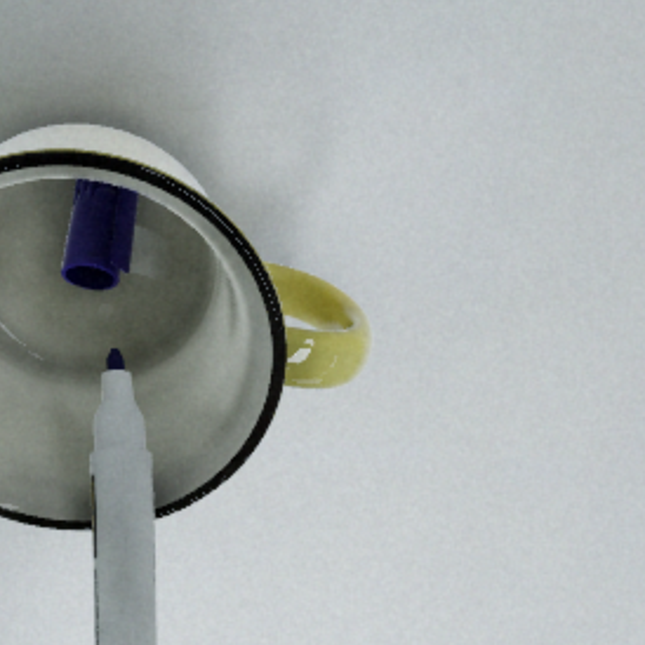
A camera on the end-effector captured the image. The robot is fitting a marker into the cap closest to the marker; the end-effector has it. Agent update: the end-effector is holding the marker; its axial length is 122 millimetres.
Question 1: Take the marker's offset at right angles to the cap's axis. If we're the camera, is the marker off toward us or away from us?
toward us
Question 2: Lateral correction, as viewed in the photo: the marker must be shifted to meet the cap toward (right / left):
Left
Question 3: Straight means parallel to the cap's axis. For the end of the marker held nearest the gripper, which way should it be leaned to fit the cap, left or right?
left
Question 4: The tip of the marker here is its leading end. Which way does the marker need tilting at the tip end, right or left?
Right
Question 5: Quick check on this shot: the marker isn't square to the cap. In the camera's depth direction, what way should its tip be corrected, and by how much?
Toward the camera, 3°
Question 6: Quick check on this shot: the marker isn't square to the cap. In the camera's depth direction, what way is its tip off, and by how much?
Away from the camera, 3°
